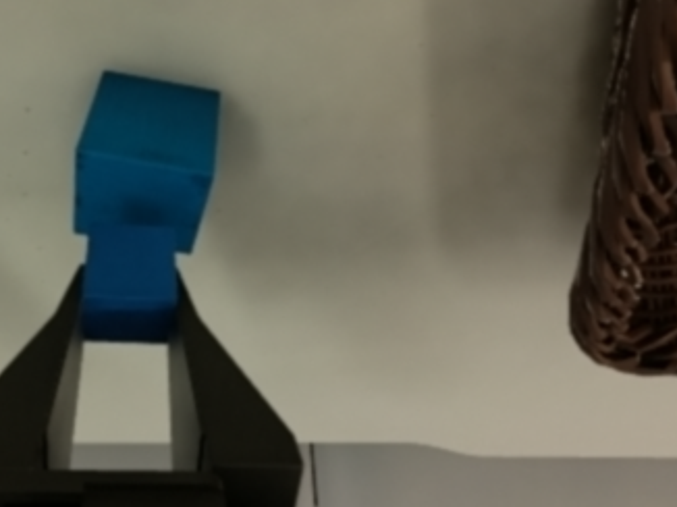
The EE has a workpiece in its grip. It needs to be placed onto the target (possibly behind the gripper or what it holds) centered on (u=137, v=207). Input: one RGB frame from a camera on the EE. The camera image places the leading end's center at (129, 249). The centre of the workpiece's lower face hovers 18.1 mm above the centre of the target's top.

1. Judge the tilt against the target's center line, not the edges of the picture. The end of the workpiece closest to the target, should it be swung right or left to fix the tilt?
It should be swung right.

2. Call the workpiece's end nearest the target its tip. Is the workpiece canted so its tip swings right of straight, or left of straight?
Left

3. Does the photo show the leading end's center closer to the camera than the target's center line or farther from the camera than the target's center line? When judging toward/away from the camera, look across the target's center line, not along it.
Farther

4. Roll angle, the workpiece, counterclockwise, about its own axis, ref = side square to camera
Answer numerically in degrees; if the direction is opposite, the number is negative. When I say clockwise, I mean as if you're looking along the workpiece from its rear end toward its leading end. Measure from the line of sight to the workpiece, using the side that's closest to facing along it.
-2

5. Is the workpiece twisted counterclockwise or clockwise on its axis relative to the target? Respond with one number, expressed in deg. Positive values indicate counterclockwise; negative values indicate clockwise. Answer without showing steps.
2

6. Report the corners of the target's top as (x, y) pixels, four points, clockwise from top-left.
(74, 149), (215, 175), (191, 256), (72, 234)

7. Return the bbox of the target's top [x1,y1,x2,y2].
[72, 149, 215, 256]

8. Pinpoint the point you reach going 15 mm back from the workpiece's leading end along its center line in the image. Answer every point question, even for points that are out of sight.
(128, 285)

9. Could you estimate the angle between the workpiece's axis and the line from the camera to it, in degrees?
54

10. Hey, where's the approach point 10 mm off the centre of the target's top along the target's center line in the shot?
(133, 228)

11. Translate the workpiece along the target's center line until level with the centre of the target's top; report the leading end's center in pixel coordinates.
(137, 211)

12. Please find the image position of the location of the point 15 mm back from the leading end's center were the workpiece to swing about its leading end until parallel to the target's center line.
(122, 285)
